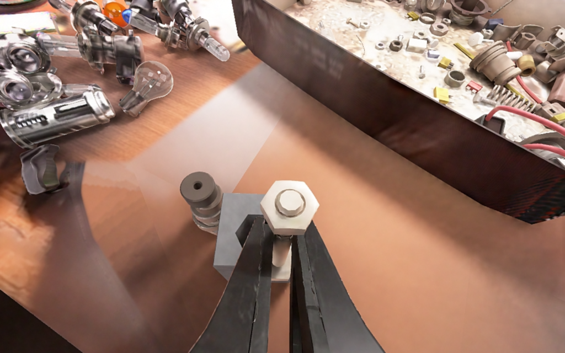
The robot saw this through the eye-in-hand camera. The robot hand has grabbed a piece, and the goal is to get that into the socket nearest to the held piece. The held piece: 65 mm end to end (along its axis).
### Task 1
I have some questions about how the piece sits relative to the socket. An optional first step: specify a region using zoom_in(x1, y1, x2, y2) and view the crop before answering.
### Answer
zoom_in(180, 153, 380, 353)
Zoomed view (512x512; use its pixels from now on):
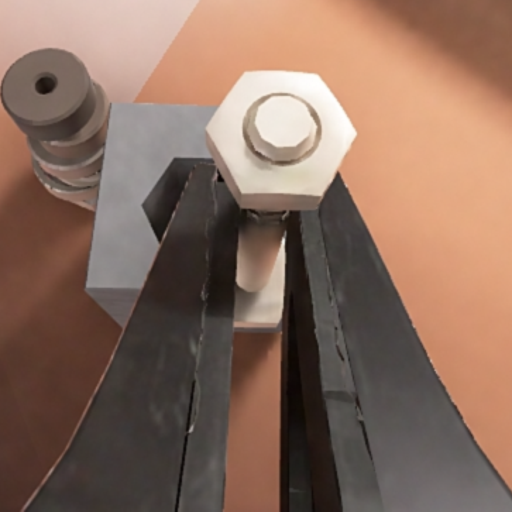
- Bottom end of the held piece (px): [250, 281]
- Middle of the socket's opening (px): [199, 206]
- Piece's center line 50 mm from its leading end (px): [270, 183]
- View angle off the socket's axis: 17 degrees
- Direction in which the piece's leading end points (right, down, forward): [-0.06, 0.49, 0.87]
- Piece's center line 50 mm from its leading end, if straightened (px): [267, 185]
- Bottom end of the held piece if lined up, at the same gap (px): [199, 206]
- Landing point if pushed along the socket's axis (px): [250, 281]
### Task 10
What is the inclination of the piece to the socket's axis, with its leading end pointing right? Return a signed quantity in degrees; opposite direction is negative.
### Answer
0
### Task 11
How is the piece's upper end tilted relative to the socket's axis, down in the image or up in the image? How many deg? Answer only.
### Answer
0 degrees
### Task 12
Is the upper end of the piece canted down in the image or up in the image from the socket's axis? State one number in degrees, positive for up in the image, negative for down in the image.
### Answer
0
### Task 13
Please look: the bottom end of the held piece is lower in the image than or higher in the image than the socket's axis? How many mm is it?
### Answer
Lower, 12.9 mm
